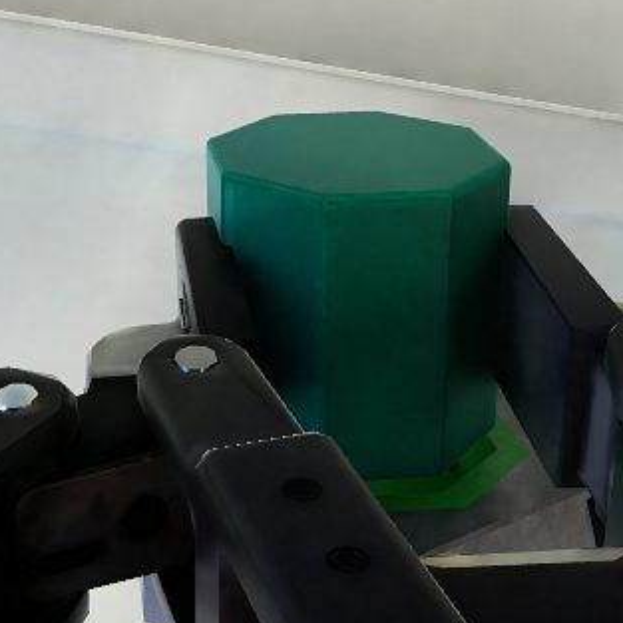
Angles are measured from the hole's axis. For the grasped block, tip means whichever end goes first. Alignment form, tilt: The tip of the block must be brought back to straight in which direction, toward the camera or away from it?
The tip must be brought back 5.2° toward the camera.
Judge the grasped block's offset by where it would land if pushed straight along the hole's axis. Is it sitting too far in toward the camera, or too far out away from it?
Too far in toward the camera
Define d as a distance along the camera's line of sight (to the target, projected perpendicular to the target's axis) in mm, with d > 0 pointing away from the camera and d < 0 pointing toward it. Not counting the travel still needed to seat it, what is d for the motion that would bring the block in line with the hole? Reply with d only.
1.7
